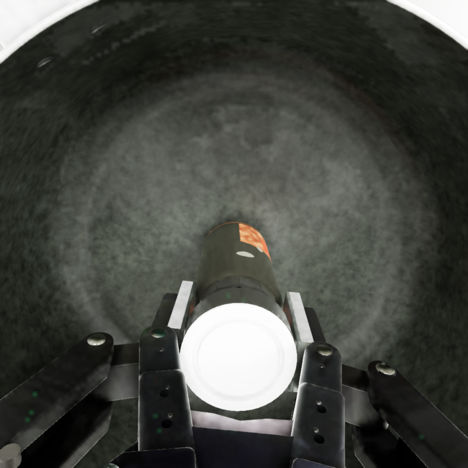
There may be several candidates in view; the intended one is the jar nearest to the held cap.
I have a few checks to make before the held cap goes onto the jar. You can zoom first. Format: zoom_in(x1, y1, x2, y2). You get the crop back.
zoom_in(180, 280, 330, 430)
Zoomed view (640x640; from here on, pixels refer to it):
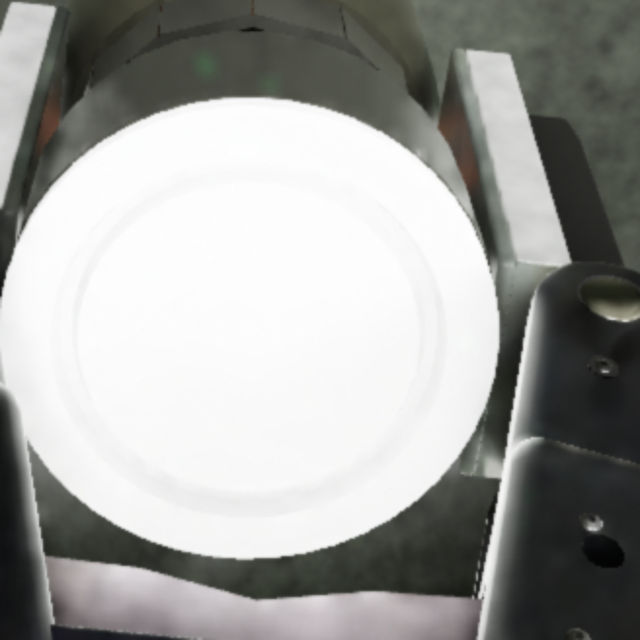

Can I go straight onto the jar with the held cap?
Not yet. Swing the held cap's tail end 6 degrees away from the camera, pivoting on its leading end. Then push it straight on.

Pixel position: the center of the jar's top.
(247, 178)

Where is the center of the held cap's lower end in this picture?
(246, 241)

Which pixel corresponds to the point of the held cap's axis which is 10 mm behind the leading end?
(247, 298)

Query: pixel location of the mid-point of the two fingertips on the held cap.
(250, 104)

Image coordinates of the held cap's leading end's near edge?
(237, 29)

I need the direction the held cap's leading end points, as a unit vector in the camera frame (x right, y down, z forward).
[0.00, -0.21, 0.98]

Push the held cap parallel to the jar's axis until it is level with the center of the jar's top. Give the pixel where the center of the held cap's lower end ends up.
(244, 180)

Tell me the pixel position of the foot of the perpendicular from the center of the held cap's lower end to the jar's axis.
(250, 239)
